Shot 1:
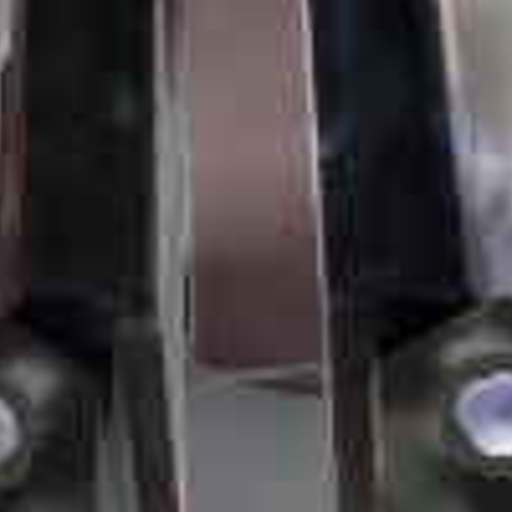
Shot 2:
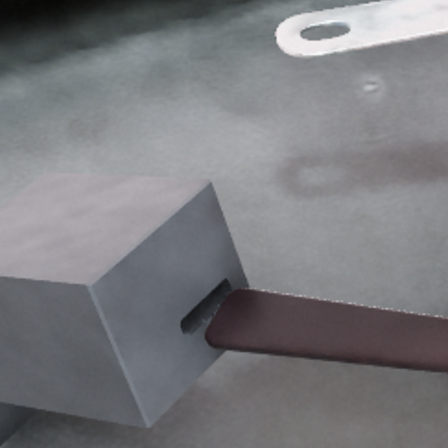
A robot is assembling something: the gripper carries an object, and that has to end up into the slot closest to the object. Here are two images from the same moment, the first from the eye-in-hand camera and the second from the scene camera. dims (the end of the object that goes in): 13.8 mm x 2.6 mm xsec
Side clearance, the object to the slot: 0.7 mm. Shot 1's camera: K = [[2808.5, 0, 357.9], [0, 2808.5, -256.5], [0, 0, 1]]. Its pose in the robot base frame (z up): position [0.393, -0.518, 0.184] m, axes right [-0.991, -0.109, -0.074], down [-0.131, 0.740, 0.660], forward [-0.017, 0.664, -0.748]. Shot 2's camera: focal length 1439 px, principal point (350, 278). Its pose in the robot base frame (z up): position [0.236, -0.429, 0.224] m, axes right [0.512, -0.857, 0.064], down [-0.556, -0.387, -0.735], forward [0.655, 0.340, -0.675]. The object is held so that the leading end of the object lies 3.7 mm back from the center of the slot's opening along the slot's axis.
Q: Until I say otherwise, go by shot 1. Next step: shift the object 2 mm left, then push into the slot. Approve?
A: No. Tilt the object's tail end 5° right and 6° toward the bottom of the picture, pivoting on its leading end. Twist it 12° clockwise, as seen from its tail end. Then make that move, and slide it straight in.
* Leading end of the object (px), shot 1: (277, 356)
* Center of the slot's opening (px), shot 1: (253, 365)
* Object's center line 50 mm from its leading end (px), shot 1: (252, 118)
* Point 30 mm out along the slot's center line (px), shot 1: (268, 274)
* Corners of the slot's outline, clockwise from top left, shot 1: (168, 329), (344, 354), (338, 400), (161, 375)
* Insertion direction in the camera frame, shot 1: [-0.07, 0.43, 0.90]
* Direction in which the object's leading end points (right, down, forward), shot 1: [0.01, 0.51, 0.86]
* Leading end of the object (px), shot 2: (216, 316)
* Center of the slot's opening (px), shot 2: (206, 307)
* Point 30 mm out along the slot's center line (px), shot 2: (340, 322)
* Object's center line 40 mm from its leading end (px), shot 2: (417, 341)
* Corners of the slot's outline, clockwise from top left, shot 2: (178, 322), (227, 276), (233, 293), (185, 340)
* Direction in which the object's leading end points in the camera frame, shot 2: [-0.88, -0.09, 0.47]
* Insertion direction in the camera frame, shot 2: [-0.81, -0.07, 0.58]
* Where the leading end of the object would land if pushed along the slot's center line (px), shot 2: (201, 314)
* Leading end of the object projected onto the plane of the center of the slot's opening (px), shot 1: (275, 366)
